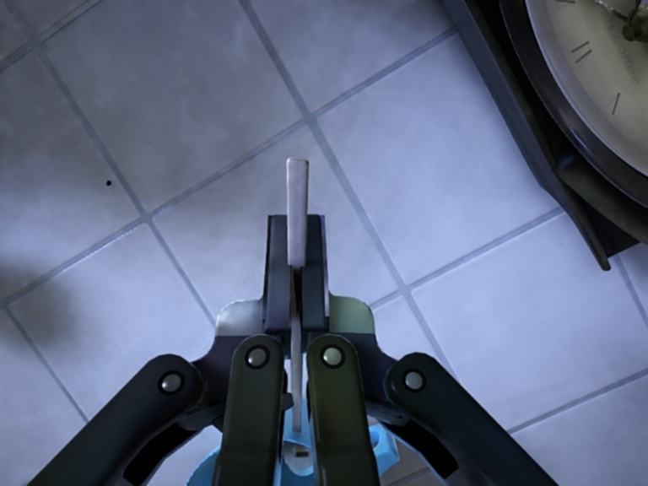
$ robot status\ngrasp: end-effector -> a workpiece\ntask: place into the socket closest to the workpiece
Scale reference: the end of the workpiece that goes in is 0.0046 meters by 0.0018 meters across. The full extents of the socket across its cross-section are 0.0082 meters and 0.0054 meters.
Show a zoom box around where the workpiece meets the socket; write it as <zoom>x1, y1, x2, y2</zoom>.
<zoom>230, 386, 330, 486</zoom>
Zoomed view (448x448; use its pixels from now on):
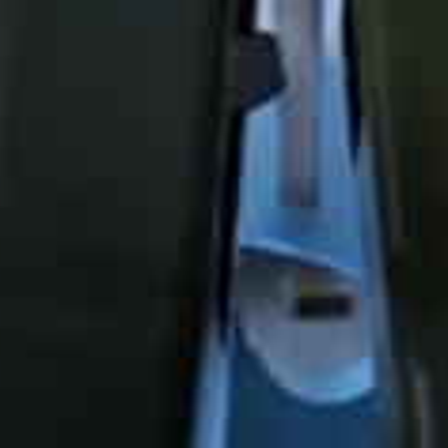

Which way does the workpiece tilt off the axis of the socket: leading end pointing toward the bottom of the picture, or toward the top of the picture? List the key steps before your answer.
Leading end at (298, 205)
50 mm back along its center line: (299, 32)
If it were straight, that would be at (259, 104)
The difference has a component of 73.2 px toward the top of the picture
At about 11.1 px/mm, that's 73.2 / 11.1 = 6.6 mm
Its back end leans asin(6.6 / 50) = 8° that way, so its leading end points toward the bottom of the picture
=> down

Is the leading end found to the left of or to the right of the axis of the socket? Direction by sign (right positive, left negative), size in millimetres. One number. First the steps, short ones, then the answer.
Leading end at (298, 205), socket at (317, 294)
Gap along the axis ≈ 21.9 mm
Pushed straight in, it lands at (310, 238)
Its miss has a component of 7.7 px left
Scale that way ≈ 8.32 px/mm
Offset = 7.7 / 8.32 = 0.9 mm
=> -0.9

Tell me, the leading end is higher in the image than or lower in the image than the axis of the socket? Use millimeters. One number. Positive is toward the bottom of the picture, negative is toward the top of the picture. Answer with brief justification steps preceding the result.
Leading end at (298, 205), socket at (317, 294)
Gap along the axis ≈ 21.9 mm
Pushed straight in, it lands at (310, 238)
Its miss has a component of 55.9 px toward the top of the picture
Scale that way ≈ 8.95 px/mm
Offset = 55.9 / 8.95 = 6.2 mm
=> -6.2

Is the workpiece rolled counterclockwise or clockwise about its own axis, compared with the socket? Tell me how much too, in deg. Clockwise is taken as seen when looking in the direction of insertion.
8° clockwise

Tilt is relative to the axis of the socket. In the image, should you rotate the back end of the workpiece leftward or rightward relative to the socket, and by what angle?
Leftward, 4°

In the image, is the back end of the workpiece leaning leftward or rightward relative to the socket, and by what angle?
Rightward, 4°
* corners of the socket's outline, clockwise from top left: (282, 271), (351, 268), (352, 317), (282, 320)
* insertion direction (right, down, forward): [0.02, 0.54, 0.84]
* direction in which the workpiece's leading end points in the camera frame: [-0.05, 0.64, 0.77]
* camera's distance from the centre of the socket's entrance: 26.8 cm
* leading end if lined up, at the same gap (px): (304, 265)
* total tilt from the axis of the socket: 9°
